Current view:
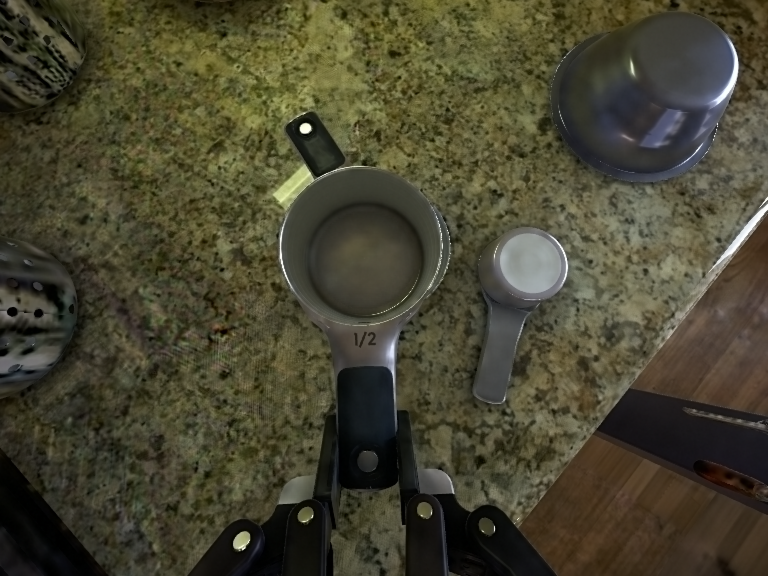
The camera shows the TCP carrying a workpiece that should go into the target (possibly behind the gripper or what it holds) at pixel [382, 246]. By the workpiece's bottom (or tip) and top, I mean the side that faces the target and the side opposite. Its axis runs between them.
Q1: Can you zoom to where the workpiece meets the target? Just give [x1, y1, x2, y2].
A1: [210, 110, 510, 410]
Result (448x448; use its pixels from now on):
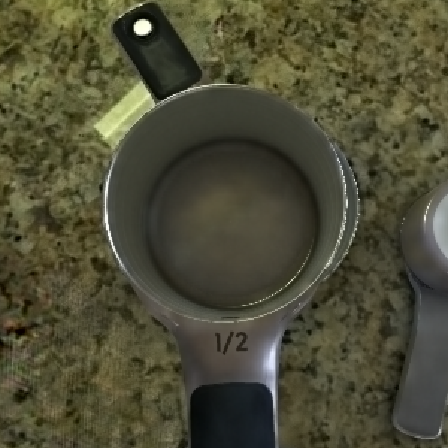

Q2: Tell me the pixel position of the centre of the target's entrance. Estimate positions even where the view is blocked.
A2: x=257, y=203

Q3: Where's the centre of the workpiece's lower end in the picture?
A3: x=231, y=222

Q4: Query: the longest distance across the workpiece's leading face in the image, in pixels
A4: 178 px

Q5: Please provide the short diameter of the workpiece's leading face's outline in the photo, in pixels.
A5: 174 px

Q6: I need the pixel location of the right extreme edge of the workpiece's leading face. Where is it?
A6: x=320, y=222

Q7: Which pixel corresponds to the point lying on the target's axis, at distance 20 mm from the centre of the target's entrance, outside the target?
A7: x=257, y=189

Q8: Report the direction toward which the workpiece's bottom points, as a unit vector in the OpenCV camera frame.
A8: [0.00, 0.10, 1.00]

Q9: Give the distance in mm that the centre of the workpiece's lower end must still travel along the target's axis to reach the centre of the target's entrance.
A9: 25.4 mm

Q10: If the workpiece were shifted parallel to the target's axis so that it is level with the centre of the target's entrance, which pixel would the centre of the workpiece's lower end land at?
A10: x=234, y=237

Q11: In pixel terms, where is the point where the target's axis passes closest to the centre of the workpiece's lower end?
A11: x=257, y=184

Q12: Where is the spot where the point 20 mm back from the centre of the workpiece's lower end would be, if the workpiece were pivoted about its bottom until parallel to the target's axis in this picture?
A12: x=228, y=208

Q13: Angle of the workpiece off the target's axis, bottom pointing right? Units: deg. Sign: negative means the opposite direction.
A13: 1

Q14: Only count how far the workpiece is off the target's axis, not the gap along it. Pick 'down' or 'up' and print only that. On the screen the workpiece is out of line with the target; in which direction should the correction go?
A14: up
